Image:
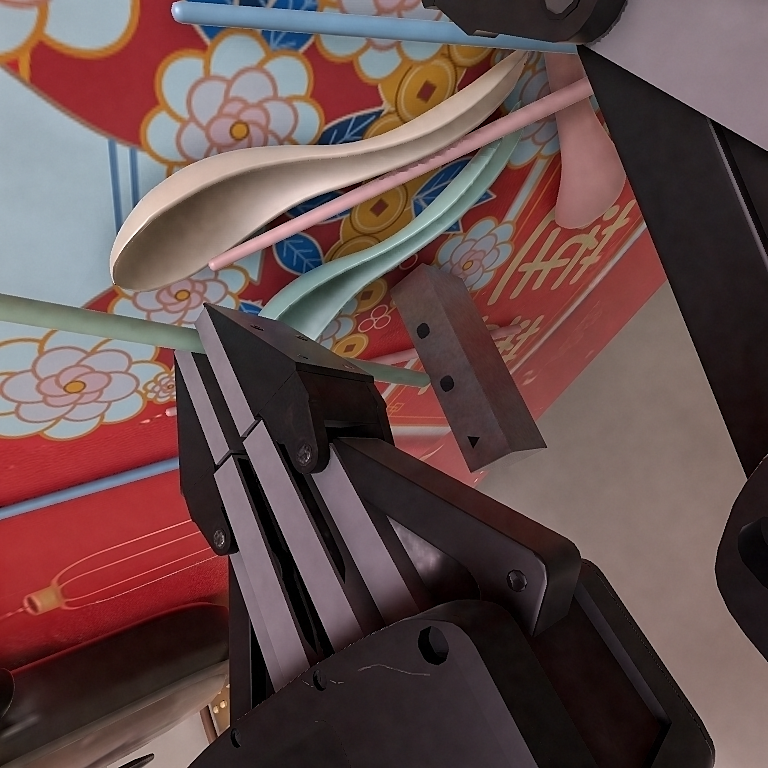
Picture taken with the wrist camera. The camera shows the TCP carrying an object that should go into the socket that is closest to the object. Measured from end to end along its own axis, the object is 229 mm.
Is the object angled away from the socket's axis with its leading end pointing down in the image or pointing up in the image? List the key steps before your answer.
Leading end at (425, 380)
50 mm back along its center line: (346, 366)
If it were straight, that would be at (343, 373)
The difference has a component of 7.1 px up in the image
At about 2.91 px/mm, that's 7.1 / 2.91 = 2.4 mm
Its tail end leans asin(2.4 / 50) = 3° that way, so its leading end points down in the image
Answer: down

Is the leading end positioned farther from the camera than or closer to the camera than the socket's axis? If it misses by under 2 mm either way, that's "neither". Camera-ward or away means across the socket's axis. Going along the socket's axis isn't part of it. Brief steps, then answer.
Leading end at (425, 380), socket at (447, 383)
Gap along the axis ≈ 12.3 mm
Pushed straight in, it lands at (442, 381)
Its miss has a component of 5.3 px farther from the camera
Scale that way ≈ 1.95 px/mm
Offset = 5.3 / 1.95 = 2.7 mm
Answer: farther

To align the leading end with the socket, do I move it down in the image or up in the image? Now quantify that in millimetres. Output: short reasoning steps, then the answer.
Leading end at (425, 380), socket at (447, 383)
Gap along the axis ≈ 12.3 mm
Pushed straight in, it lands at (442, 381)
Its miss has a component of 1.3 px up in the image
Scale that way ≈ 2.3 px/mm
Offset = 1.3 / 2.3 = 0.6 mm
Answer: 0.6 mm down

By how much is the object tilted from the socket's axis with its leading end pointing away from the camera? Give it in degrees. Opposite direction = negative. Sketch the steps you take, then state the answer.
Leading end at (425, 380)
50 mm back along its center line: (346, 366)
If it were straight, that would be at (343, 373)
The difference has a component of 2.3 px closer to the camera
At about 2.12 px/mm, that's 2.3 / 2.12 = 1.1 mm
Its tail end leans asin(1.1 / 50) = 1° that way, so its leading end points farther from the camera
Answer: 1

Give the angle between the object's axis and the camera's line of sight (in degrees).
33

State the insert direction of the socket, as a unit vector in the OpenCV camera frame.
[0.63, 0.04, 0.78]

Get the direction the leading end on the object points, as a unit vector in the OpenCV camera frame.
[0.61, 0.09, 0.79]

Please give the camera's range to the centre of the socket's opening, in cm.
23.0 cm
